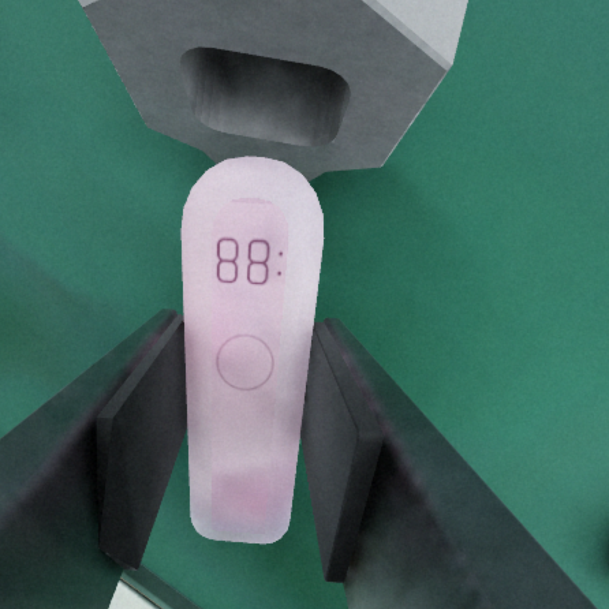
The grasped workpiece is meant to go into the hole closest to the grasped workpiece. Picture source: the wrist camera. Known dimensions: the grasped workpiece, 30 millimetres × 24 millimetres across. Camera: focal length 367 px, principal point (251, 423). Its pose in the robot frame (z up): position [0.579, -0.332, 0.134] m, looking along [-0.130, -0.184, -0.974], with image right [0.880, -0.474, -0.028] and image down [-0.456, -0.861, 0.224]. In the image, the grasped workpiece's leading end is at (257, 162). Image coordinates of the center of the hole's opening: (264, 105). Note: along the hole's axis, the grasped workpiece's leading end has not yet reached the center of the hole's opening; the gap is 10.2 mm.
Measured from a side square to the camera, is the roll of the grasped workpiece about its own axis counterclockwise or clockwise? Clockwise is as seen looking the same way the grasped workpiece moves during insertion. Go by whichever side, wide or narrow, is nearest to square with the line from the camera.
counterclockwise
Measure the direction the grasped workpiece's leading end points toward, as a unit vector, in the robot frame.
[0.51, 0.83, 0.23]
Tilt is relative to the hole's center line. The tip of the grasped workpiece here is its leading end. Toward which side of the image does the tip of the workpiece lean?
Left
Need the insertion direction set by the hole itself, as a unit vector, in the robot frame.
[0.61, 0.79, 0.00]
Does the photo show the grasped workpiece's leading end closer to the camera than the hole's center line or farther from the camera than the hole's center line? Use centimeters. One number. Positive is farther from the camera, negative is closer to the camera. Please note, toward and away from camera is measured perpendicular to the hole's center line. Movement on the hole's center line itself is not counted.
0.0
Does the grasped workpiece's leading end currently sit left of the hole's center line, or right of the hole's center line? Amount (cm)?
0.0 cm
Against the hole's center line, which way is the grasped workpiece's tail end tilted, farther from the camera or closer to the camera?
farther
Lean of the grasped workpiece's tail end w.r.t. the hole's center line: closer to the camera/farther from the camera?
farther
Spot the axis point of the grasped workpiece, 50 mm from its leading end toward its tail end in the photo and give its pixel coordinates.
(247, 388)
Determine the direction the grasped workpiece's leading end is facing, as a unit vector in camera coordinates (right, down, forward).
[0.05, -0.90, -0.44]
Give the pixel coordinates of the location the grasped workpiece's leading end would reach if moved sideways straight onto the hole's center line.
(256, 162)
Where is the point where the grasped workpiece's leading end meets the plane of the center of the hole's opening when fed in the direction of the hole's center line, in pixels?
(265, 105)
